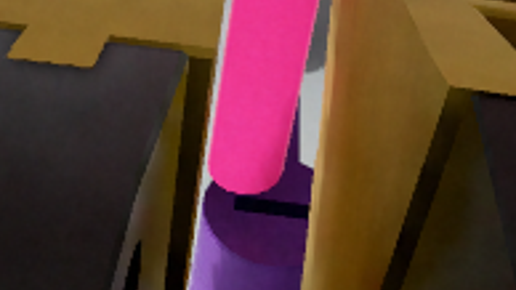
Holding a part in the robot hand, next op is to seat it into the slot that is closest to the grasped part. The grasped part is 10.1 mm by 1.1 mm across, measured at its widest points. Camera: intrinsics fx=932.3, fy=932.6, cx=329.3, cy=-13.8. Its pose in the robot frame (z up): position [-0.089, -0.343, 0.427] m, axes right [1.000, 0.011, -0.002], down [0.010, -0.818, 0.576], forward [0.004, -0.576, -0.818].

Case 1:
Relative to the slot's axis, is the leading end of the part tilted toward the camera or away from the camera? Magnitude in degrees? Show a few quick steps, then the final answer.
If it were straight, the part would be seen about 42° from end-on
It's seen about 44° from end-on
Its back end leans 44 - 42 = 2° away from the camera, so its leading end points toward the camera
Answer: Toward, 2°
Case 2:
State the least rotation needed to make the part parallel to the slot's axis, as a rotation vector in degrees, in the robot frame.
[2, 0, 0]
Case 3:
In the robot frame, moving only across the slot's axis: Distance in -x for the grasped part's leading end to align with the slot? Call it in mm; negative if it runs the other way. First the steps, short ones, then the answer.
Move right ≈ 5.2 mm, along [0.98, -0.17, 0.09]
Move away from the camera ≈ 4.4 mm, along [0.09, -0.02, -1.00]
x: 5.2 × 0.98 + 4.4 × 0.09 = 5.5 mm
Answer: -5.5
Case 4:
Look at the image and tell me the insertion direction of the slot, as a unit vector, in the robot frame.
[-0.17, -0.98, 0.00]
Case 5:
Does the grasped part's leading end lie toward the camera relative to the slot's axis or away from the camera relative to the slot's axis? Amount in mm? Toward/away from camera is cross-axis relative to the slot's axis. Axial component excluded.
Toward, 4.4 mm
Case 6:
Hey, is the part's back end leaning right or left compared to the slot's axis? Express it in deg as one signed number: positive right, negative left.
0
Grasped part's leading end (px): (240,190)
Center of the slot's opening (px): (275,207)
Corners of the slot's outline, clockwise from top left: (235,195), (315,205), (315,220), (233,210)
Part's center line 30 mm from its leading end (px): (272,14)
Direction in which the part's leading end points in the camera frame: [-0.18, 0.82, 0.54]
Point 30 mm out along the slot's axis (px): (311,49)
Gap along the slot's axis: 6.9 mm
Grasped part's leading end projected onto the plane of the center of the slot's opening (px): (234,224)
